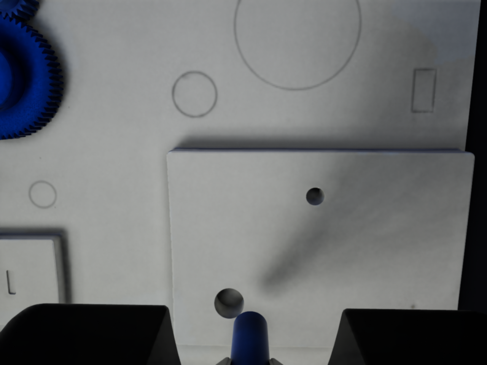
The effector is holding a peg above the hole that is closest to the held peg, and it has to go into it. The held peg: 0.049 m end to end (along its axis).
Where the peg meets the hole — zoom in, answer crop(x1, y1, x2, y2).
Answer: crop(210, 235, 340, 365)
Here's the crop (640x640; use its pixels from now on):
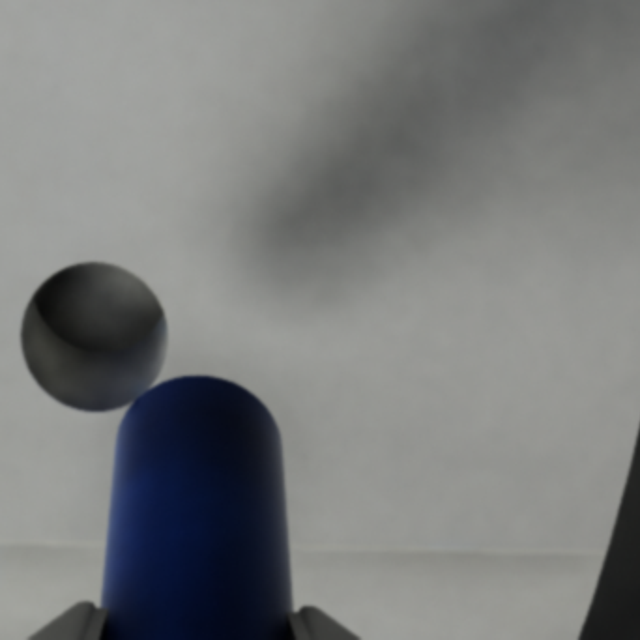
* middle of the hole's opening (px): x=92, y=337
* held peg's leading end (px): x=198, y=447
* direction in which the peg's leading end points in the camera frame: [0.02, -0.16, 0.99]
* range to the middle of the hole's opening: 20.8 cm
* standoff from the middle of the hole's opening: 21.1 mm
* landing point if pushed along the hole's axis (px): x=200, y=340
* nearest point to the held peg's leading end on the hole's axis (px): x=77, y=444
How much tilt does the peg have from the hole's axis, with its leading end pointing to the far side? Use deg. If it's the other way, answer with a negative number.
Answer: 0
